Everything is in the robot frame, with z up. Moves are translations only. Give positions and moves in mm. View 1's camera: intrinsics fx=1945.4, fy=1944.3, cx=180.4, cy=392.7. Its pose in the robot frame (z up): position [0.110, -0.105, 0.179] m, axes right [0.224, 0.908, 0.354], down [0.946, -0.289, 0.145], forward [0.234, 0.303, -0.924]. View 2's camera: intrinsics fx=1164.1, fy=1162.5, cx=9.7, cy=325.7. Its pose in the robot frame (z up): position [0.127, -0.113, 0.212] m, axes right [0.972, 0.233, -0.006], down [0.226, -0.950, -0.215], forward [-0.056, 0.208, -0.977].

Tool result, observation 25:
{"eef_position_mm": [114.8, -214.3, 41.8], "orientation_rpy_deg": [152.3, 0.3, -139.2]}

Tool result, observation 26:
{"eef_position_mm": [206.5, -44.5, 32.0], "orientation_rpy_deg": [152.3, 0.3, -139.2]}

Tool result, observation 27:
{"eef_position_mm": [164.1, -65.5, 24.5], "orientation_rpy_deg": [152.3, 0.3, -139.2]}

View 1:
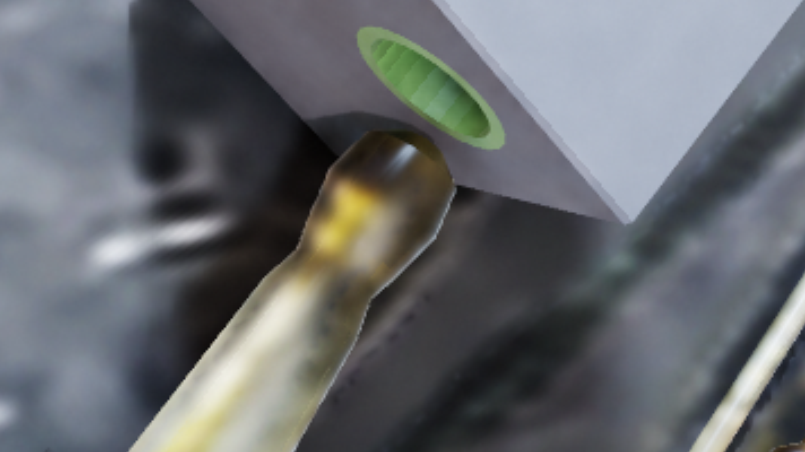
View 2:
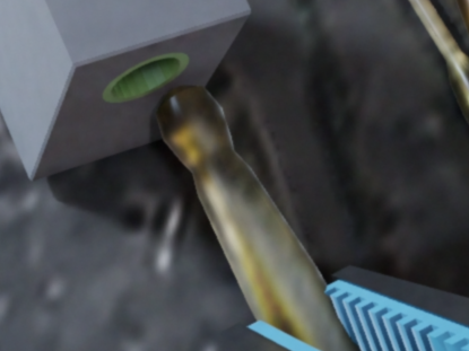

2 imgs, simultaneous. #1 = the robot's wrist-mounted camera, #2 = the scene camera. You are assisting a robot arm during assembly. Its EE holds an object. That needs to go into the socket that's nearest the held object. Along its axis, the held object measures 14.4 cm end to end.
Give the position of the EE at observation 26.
[206.5, -44.5, 32.0]
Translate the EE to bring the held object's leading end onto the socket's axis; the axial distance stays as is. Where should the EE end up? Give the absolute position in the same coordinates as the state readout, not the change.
[159.2, -68.9, 32.5]
